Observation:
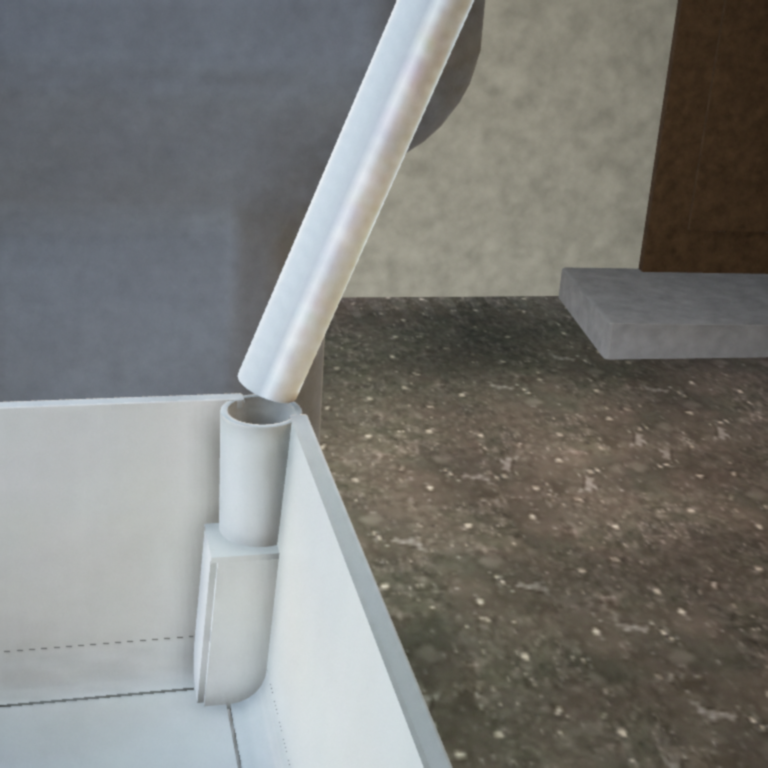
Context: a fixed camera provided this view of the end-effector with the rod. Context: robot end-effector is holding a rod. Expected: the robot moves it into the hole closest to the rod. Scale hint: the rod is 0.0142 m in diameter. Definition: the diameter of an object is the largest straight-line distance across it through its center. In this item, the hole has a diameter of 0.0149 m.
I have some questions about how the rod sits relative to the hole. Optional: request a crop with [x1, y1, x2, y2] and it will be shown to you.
[150, 140, 510, 500]
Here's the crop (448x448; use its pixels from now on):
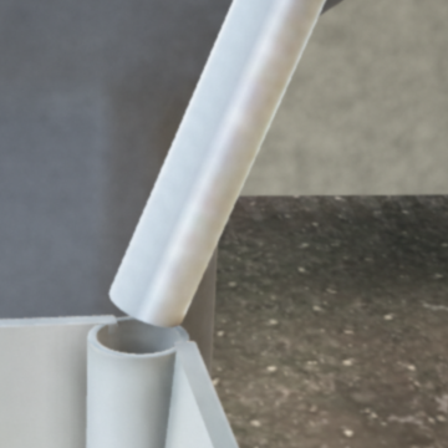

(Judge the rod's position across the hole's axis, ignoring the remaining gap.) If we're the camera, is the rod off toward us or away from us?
away from us
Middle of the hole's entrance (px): (138, 335)
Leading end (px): (145, 307)
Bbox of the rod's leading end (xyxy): [108, 287, 181, 328]
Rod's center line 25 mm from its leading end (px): (198, 186)
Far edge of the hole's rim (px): (139, 319)
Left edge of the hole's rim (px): (96, 335)
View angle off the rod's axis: 69°
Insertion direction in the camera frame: [-0.06, 0.92, 0.39]
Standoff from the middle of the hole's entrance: 4 mm
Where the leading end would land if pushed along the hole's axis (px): (144, 327)
